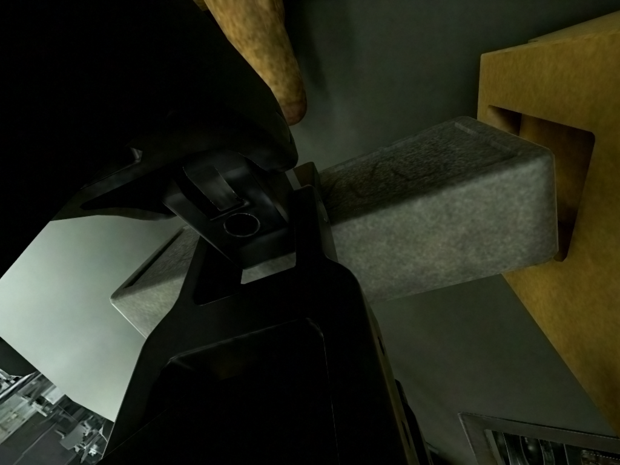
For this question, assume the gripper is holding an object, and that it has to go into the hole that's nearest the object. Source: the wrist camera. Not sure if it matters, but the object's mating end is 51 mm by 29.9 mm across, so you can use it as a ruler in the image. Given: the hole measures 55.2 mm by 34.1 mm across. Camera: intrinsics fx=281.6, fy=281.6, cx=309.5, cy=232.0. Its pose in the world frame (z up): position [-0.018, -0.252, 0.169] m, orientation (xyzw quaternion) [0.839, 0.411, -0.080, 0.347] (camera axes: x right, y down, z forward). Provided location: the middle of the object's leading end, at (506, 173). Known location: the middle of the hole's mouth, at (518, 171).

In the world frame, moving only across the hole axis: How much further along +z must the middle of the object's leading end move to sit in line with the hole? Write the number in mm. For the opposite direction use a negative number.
-5.2
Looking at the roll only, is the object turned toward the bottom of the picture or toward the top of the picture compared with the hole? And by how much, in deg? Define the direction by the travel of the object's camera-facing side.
1.6° down
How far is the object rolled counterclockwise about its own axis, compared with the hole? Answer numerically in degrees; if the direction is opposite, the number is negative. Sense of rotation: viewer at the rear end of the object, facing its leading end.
-1.6
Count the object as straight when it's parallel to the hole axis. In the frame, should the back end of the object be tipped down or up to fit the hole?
up
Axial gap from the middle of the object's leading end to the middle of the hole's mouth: 5.8 mm
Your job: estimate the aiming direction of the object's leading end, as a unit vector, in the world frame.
[0.32, 0.89, -0.33]
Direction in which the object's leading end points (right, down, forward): [0.91, -0.31, -0.28]
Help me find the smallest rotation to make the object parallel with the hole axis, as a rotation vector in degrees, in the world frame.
[1, -4, -11]
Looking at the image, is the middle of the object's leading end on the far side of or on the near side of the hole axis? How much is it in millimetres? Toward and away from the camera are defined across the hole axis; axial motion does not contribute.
5.9 mm to the near side
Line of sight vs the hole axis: 66.3°
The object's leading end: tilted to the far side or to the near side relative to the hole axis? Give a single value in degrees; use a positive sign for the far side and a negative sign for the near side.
-1.8
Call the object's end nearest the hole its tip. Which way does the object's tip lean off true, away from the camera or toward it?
Toward
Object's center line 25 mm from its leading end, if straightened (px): (415, 185)
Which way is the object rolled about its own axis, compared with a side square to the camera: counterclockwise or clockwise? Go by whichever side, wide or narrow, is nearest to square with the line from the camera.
Clockwise
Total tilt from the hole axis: 12.2°
